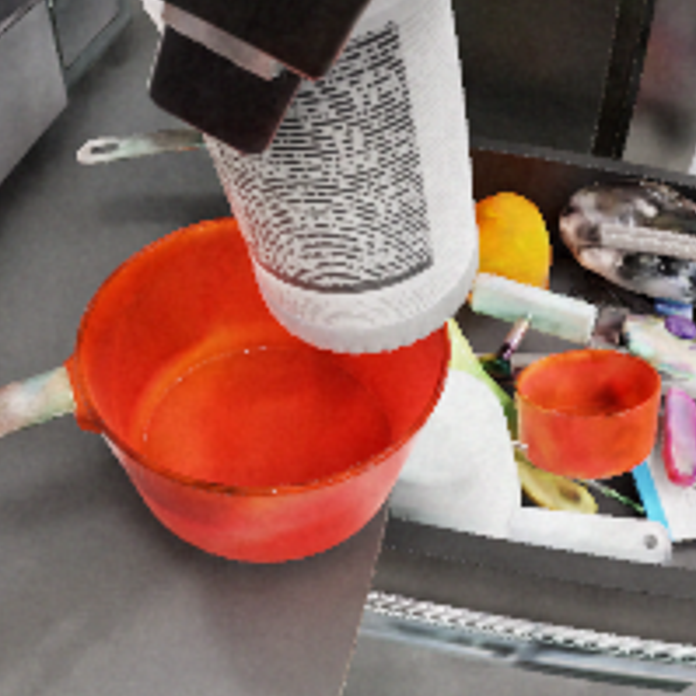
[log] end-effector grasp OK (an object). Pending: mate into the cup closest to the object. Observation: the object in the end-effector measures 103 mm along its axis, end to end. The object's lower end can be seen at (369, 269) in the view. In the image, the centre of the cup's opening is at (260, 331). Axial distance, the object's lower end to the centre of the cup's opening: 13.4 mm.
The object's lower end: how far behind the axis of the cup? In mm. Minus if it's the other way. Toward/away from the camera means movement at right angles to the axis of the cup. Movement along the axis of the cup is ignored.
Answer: 8.8
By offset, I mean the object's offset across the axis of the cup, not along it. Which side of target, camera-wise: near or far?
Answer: Far.
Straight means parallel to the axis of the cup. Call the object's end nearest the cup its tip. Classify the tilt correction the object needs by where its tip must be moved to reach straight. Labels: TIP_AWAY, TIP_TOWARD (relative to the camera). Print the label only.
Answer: TIP_TOWARD
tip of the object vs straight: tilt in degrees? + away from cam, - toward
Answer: +6°
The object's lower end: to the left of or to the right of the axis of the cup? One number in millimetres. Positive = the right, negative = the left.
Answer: 26.4
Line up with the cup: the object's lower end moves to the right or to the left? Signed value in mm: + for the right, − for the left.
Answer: -26.4
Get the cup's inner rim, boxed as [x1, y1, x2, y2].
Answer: [80, 219, 441, 484]
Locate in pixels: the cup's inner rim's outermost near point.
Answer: (241, 489)
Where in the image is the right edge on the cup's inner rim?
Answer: (441, 337)
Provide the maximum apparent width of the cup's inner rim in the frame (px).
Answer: 362 px
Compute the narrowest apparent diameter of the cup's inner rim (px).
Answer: 264 px
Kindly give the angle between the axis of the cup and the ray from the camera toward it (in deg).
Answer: 43°
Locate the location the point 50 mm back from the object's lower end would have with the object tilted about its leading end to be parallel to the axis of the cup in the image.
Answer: (381, 83)
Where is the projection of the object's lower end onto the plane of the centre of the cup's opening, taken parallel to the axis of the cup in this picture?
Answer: (366, 309)
